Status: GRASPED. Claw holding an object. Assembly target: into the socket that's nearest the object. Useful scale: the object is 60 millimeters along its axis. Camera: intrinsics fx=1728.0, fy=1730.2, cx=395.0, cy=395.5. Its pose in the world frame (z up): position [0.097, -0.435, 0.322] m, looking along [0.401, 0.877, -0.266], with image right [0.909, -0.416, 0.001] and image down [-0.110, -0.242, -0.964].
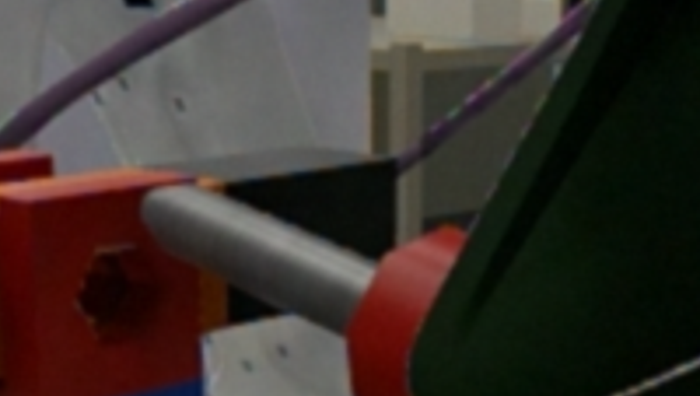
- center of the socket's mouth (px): (121, 293)
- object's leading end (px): (156, 206)
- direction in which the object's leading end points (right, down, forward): [-0.67, -0.34, 0.66]
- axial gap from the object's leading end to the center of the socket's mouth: 3.7 mm
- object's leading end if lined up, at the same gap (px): (149, 300)
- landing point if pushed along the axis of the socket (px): (127, 201)
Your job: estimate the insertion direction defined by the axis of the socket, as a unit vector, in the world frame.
[-0.39, 0.92, 0.01]
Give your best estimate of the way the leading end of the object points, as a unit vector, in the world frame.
[-0.31, 0.94, 0.15]
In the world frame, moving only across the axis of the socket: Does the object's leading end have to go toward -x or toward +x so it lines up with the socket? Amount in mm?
-x, 0.9 mm
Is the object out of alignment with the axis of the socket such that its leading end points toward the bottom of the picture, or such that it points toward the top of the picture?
up
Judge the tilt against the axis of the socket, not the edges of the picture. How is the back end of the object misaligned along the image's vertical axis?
Tilted down
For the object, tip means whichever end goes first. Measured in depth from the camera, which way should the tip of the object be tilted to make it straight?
Toward the camera
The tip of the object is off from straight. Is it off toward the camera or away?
away
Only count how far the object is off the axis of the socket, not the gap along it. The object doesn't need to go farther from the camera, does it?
Yes, it does.
